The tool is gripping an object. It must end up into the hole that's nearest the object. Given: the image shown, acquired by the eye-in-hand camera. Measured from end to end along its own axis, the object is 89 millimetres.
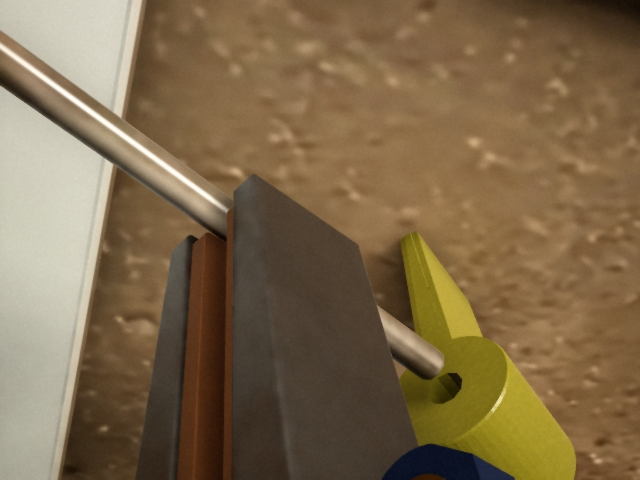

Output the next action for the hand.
Tilt the object's tail end 12 degrees to the right, pivoting on its leading end. Shift the object 0.8 mm to the left and 4.7 mm away from the viewer. Then guide it straight in.
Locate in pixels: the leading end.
(432, 366)
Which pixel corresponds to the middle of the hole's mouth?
(445, 388)
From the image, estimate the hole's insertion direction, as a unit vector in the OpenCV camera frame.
[0.58, 0.71, 0.41]
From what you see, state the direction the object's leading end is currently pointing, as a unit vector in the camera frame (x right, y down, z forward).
[0.73, 0.54, 0.42]
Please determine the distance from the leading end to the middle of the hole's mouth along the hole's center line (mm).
9.2
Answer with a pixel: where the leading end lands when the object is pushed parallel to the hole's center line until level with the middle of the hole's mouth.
(459, 398)
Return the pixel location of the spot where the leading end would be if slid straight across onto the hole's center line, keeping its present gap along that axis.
(419, 356)
